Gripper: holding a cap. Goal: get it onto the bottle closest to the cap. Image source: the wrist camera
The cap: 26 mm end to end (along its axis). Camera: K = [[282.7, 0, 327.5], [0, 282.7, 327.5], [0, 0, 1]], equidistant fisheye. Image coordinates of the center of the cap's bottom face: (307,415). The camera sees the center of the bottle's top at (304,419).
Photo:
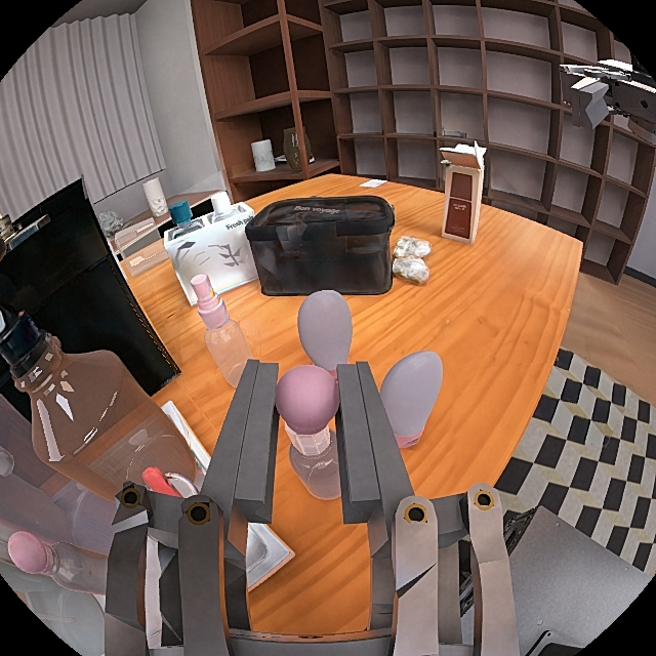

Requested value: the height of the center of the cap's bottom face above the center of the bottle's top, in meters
0.0027 m
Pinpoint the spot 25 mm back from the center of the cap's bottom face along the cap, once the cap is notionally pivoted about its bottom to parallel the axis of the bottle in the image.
(295,380)
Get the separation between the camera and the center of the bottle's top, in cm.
12.4 cm
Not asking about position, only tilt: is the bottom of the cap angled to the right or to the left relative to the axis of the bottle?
Left
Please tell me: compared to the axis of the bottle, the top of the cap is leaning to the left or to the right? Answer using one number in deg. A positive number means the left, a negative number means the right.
-11
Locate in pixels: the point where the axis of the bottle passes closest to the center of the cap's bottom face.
(303,415)
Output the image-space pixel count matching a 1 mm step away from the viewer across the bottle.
2.0
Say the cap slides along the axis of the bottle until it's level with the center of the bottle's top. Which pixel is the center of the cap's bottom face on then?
(308,418)
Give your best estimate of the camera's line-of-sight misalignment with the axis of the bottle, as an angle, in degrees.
31 deg
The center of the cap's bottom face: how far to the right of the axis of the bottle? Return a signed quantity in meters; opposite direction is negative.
0.0016
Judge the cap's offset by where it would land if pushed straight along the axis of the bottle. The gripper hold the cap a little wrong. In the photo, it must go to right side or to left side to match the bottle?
Left side
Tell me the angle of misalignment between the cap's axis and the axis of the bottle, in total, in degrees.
11 deg
